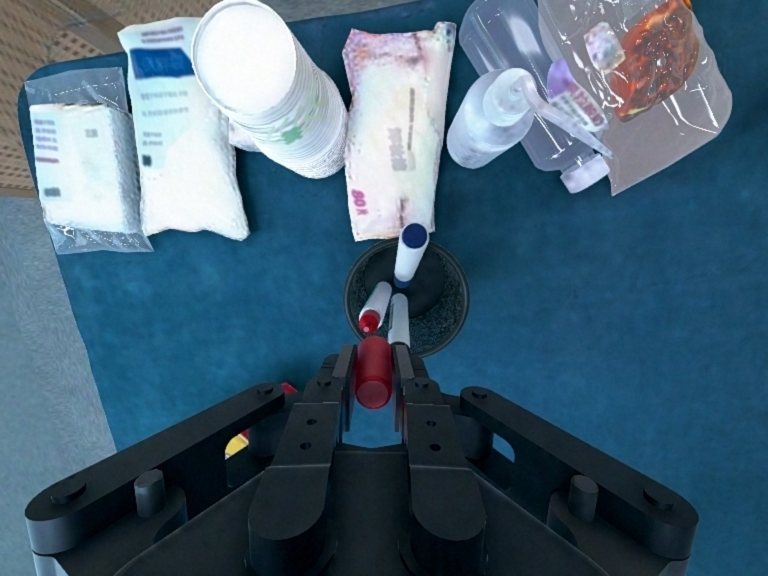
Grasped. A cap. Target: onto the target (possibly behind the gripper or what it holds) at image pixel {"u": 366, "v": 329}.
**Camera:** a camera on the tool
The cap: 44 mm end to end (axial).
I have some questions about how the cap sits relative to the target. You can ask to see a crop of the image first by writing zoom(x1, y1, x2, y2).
zoom(320, 310, 420, 410)
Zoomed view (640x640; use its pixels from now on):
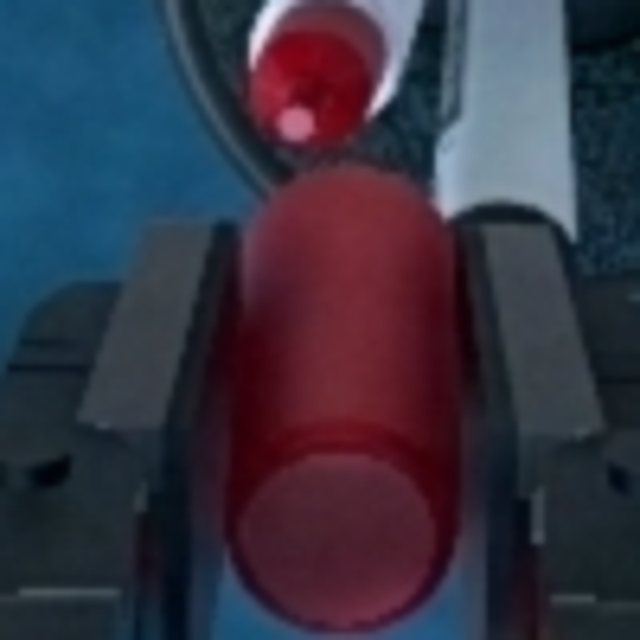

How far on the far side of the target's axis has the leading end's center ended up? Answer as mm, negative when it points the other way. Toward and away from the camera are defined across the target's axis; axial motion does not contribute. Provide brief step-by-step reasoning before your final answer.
Leading end at (349, 267), target at (297, 123)
Gap along the axis ≈ 28.9 mm
Pushed straight on, it lands at (371, 151)
Its miss has a component of 8.7 px away from the camera
Scale that way ≈ 10.1 px/mm
Offset = 8.7 / 10.1 = 0.9 mm
=> 0.9

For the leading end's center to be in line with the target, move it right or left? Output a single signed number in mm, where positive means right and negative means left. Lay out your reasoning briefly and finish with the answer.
Leading end at (349, 267), target at (297, 123)
Gap along the axis ≈ 28.9 mm
Pushed straight on, it lands at (371, 151)
Its miss has a component of 79.5 px right
Scale that way ≈ 10.58 px/mm
Offset = 79.5 / 10.58 = 7.5 mm
=> -7.5

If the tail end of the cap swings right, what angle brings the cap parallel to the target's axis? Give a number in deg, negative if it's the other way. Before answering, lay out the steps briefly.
Leading end at (349, 267)
30 mm back along its center line: (344, 436)
If it were straight, that would be at (316, 437)
The difference has a component of 27.0 px right
At about 14.95 px/mm, that's 27.0 / 14.95 = 1.8 mm
Its tail end leans asin(1.8 / 30) = 3° that way, so its leading end points left
=> -3
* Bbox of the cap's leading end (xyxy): [240, 163, 457, 369]
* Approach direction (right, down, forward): [0.05, -0.19, 0.98]
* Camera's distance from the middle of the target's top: 19.9 cm
